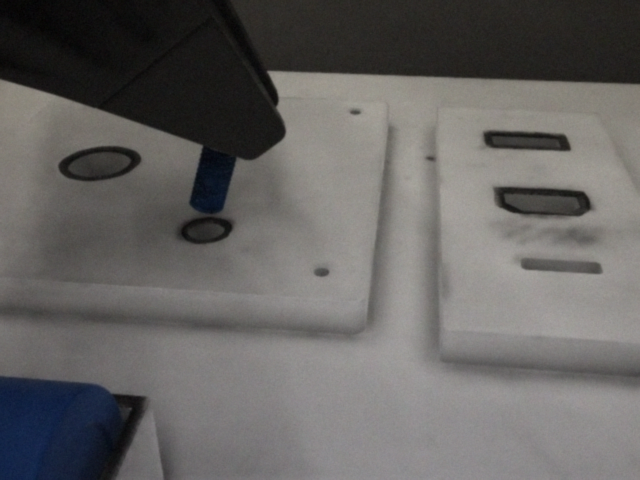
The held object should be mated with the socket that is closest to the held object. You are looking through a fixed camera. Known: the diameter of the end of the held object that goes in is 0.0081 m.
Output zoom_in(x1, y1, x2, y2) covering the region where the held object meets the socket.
zoom_in(130, 130, 270, 270)
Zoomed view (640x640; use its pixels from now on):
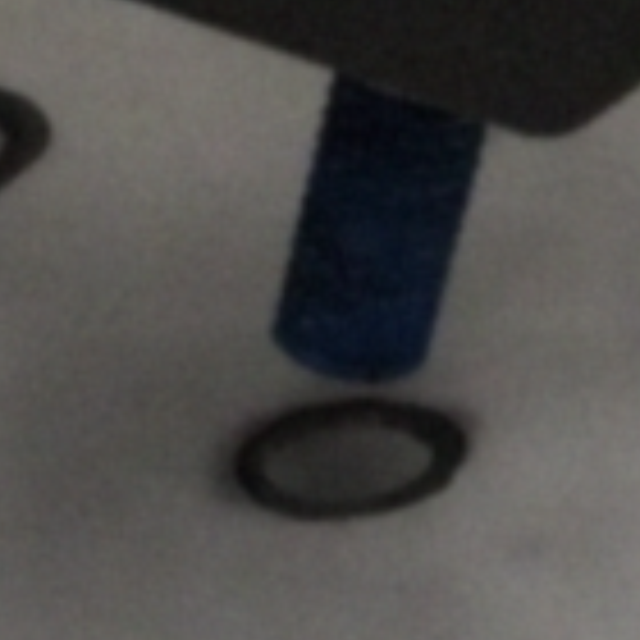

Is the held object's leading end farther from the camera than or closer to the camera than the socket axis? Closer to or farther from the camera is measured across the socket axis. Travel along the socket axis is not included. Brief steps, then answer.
Leading end at (349, 342), socket at (347, 456)
Gap along the axis ≈ 4.4 mm
Pushed straight in, it lands at (356, 415)
Its miss has a component of 39.8 px farther from the camera
Scale that way ≈ 9.7 px/mm
Offset = 39.8 / 9.7 = 4.1 mm
Answer: Farther

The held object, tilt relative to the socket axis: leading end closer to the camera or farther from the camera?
Farther

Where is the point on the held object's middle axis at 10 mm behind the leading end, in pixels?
(391, 177)

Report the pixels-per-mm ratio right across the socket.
19.7
